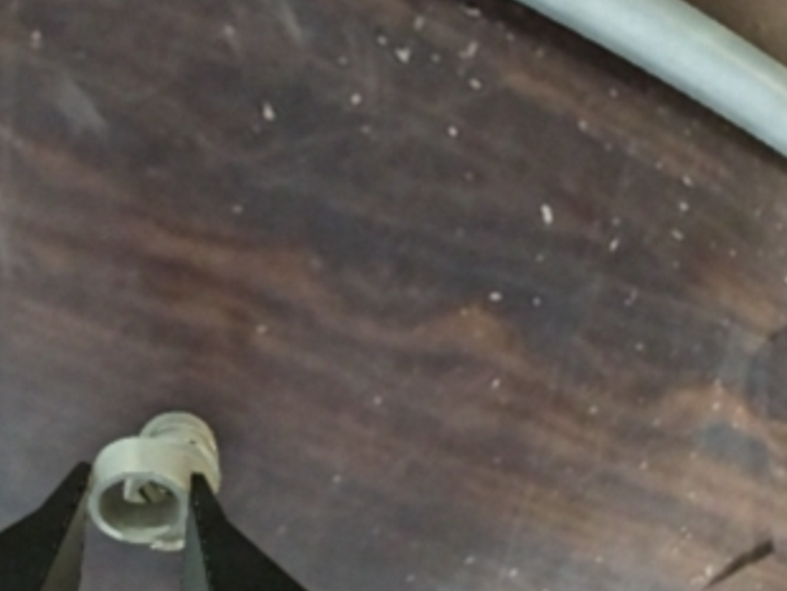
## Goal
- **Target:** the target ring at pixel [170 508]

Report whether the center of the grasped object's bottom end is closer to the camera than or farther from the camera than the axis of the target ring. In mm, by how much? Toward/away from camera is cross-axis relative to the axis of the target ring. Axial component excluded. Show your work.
Leading end at (142, 474), target ring at (170, 508)
Gap along the axis ≈ 9.9 mm
Pushed straight on, it lands at (143, 458)
Its miss has a component of 50.0 px closer to the camera
Scale that way ≈ 4.12 px/mm
Offset = 50.0 / 4.12 = 12.1 mm
So: 12.1 mm closer
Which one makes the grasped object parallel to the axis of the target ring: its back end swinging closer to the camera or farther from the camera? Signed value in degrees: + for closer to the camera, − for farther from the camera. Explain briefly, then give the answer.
If it were straight, the grasped object would be seen about 21° from end-on
It's seen about 43° from end-on
Its back end leans 43 - 21 = 22° farther from the camera, so its leading end points closer to the camera
So: 22
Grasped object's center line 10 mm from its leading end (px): (139, 507)
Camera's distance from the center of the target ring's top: 20.5 cm
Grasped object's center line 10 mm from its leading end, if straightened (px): (141, 492)
